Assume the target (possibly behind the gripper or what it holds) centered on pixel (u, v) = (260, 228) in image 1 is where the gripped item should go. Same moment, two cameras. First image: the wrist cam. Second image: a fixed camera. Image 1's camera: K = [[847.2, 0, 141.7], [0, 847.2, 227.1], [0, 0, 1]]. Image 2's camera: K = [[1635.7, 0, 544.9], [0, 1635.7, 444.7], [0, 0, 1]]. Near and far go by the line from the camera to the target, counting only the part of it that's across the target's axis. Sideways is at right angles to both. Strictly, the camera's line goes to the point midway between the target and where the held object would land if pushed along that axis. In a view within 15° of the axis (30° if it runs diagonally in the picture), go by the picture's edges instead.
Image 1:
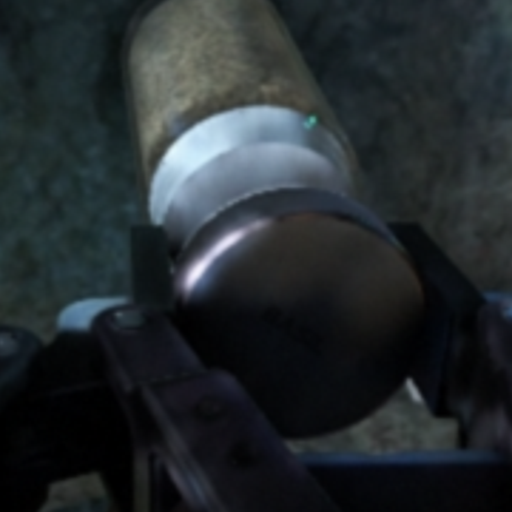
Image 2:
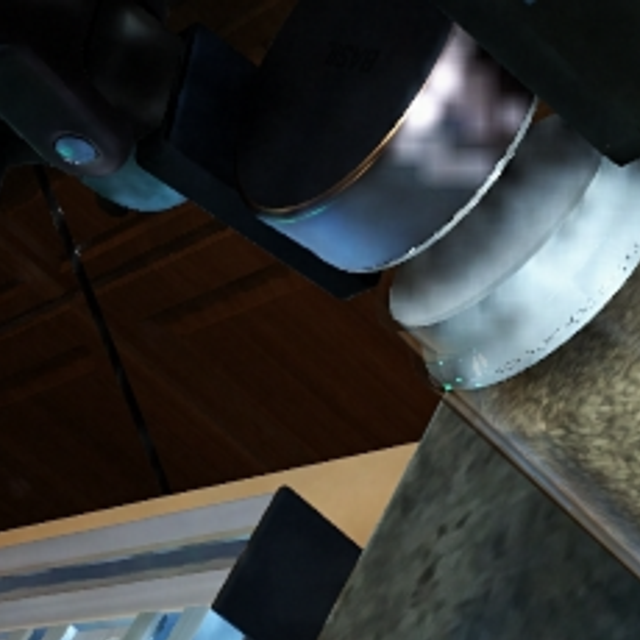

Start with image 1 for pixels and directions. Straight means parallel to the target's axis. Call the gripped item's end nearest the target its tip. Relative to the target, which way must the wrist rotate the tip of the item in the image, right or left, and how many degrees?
Right, 5 degrees

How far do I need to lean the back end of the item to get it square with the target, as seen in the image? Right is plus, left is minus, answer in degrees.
-5°

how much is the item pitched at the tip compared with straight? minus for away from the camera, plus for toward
-14°

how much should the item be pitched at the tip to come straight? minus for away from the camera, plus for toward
+14°

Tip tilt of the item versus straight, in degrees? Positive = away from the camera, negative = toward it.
+14°

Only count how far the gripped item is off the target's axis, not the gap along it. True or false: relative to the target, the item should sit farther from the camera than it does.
False
